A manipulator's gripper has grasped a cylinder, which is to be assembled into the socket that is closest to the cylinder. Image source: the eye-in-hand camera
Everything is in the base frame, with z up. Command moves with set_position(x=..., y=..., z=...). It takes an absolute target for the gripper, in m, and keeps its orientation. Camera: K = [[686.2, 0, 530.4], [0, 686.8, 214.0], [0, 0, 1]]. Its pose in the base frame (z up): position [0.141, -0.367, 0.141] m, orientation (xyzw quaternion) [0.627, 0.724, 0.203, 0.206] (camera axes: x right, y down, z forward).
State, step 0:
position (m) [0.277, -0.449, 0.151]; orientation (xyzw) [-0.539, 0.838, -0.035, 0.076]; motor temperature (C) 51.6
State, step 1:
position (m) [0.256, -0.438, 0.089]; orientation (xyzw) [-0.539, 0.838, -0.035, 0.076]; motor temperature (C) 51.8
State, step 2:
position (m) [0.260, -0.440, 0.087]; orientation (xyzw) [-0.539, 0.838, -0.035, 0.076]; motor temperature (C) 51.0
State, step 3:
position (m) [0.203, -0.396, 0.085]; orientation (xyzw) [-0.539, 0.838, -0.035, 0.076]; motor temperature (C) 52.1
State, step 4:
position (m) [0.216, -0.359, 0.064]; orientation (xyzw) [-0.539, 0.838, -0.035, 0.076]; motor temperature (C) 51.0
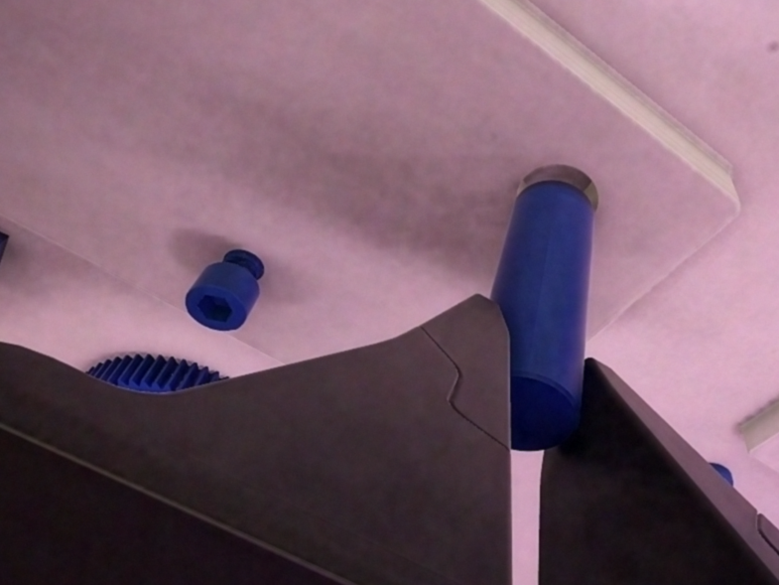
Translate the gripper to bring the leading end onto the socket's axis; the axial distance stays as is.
set_position(x=0.218, y=-0.358, z=0.064)
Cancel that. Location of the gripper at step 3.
[0.203, -0.396, 0.085]
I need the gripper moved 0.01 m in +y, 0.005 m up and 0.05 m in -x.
set_position(x=0.166, y=-0.349, z=0.069)
